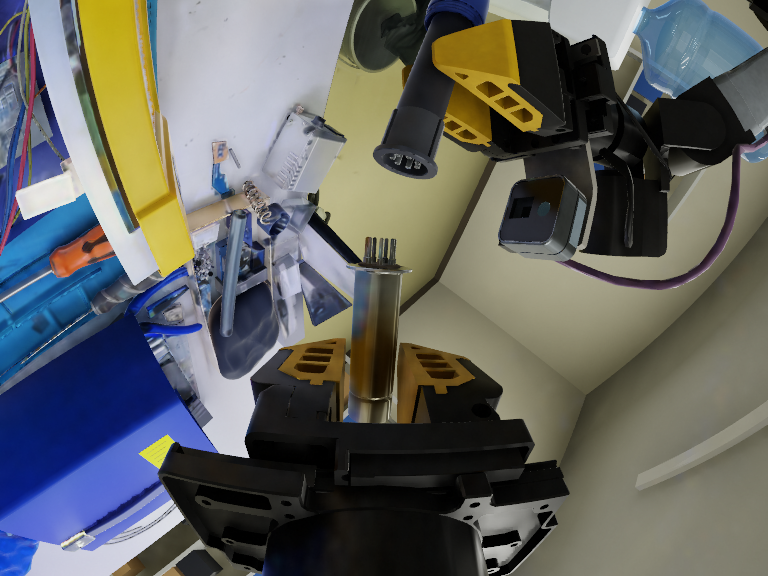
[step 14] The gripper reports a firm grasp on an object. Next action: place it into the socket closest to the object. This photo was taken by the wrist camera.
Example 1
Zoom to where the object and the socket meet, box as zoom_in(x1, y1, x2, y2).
zoom_in(240, 150, 480, 390)
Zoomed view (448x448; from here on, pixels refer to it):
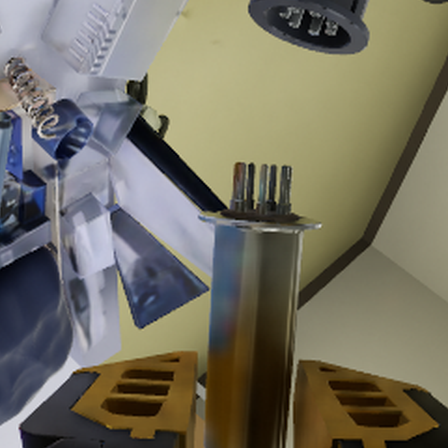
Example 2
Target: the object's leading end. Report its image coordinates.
(263, 163)
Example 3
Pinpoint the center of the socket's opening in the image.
(306, 28)
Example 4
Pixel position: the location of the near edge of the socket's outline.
(312, 12)
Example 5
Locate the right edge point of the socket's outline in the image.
(348, 42)
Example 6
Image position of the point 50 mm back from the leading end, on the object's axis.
(249, 370)
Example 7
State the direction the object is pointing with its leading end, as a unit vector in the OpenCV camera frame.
[0.07, -0.99, -0.14]
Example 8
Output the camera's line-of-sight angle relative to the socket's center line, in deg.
69°
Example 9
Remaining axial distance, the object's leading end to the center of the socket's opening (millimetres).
34.5 mm
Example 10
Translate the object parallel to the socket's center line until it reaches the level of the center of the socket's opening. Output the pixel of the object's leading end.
(308, 31)
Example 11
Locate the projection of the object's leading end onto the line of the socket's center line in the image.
(261, 161)
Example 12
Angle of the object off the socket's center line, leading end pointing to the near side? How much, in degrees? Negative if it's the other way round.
8
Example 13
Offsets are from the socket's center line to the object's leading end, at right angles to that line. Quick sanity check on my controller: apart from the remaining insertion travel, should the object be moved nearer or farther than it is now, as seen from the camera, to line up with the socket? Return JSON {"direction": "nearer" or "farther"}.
{"direction": "nearer"}
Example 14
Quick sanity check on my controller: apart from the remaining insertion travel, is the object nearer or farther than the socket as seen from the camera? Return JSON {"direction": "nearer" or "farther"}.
{"direction": "farther"}
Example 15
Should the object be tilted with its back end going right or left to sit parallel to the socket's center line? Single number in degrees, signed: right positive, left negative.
-14
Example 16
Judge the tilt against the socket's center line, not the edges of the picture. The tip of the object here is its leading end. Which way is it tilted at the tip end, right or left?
left
